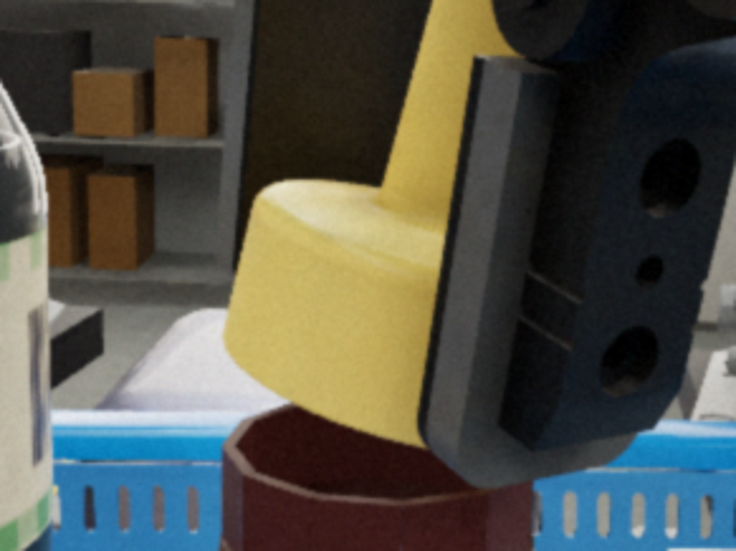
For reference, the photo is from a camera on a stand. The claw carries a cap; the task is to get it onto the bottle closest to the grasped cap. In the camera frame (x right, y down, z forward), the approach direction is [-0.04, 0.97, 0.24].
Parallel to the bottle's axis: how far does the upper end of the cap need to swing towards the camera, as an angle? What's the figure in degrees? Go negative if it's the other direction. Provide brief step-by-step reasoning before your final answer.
If it were straight, the cap would be seen about 73° from end-on
It's seen about 72° from end-on
Its upper end leans 73 - 72 = 1° towards the camera, so its leading end points away from the camera
Answer: -1
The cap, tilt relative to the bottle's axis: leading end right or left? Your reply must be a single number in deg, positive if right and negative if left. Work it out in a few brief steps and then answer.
Leading end at [403, 376]
30 mm back along its center line: [477, 110]
If it were straight, that would be at [414, 100]
The difference has a component of 63.6 px right
At about 9.64 px/mm, that's 63.6 / 9.64 = 6.6 mm
Its upper end leans asin(6.6 / 30) = 13° that way, so its leading end points left
Answer: -13
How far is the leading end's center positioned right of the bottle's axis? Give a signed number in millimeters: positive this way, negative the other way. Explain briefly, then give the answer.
Leading end at [403, 376], bottle at [381, 443]
Gap along the axis ≈ 7.4 mm
Pushed straight on, it lands at [401, 440]
Its miss has a component of 19.8 px right
Scale that way ≈ 9.04 px/mm
Offset = 19.8 / 9.04 = 2.2 mm
Answer: 2.2
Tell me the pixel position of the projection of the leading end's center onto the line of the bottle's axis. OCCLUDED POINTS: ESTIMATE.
[383, 379]
